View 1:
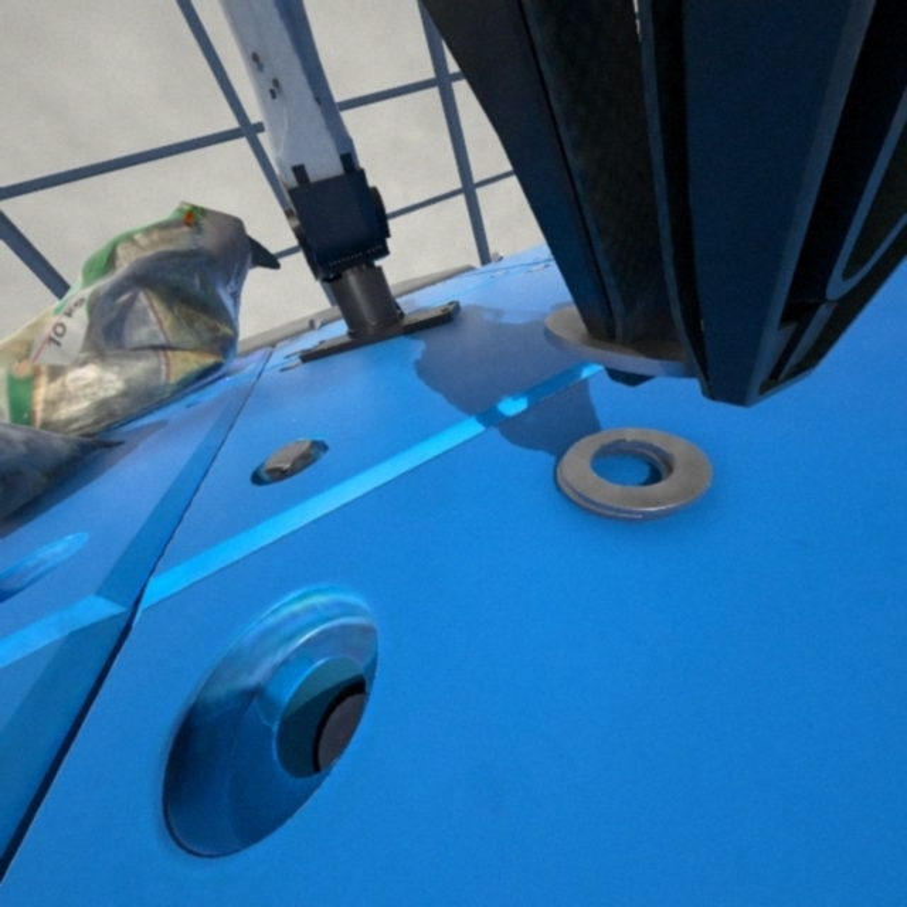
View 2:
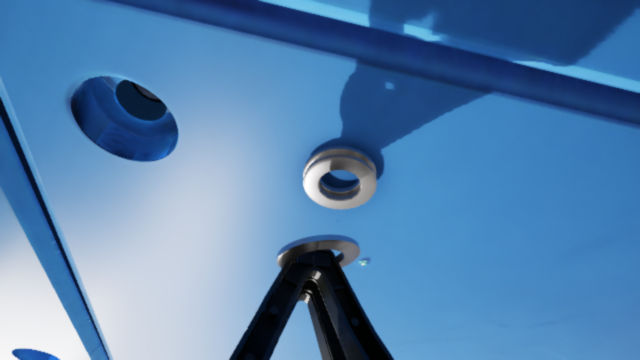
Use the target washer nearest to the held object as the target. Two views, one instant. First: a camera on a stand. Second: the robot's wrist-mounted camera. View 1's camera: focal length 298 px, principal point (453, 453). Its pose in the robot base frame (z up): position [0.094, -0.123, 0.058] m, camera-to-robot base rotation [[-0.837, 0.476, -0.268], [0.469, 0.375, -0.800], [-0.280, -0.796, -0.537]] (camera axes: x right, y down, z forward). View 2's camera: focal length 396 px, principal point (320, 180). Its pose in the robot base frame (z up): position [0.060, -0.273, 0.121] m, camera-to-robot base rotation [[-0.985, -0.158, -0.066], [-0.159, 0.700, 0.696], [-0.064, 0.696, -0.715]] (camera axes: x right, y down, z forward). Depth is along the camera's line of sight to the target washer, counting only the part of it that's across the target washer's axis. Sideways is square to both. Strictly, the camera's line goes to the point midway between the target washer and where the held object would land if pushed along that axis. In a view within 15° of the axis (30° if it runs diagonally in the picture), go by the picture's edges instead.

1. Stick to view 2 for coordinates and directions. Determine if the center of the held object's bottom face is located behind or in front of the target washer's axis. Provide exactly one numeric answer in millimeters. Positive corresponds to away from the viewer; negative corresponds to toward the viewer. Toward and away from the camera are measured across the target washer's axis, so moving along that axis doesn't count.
3.5
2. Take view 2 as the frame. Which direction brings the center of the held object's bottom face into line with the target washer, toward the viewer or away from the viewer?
toward
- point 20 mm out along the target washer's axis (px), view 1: (633, 382)
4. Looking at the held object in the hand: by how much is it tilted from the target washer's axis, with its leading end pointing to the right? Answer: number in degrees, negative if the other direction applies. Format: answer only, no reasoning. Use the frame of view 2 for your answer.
-11.3
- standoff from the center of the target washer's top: 30.7 mm
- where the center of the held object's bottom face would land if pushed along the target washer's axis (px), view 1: (629, 481)
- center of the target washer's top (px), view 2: (339, 186)
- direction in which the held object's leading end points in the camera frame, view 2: [-0.13, -0.84, 0.53]
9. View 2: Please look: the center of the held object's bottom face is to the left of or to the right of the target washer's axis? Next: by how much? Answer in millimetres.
left, 6.7 mm
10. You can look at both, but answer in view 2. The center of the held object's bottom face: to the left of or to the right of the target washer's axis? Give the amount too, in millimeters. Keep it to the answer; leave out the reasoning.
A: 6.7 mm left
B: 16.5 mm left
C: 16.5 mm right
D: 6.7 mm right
A
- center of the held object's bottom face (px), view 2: (318, 252)
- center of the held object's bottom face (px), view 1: (636, 342)
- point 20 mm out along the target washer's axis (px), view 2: (338, 224)
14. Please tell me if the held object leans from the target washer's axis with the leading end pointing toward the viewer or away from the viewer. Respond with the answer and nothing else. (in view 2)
toward
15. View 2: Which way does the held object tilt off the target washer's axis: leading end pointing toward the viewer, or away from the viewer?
toward
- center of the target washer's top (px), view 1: (629, 460)
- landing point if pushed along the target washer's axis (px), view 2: (323, 191)
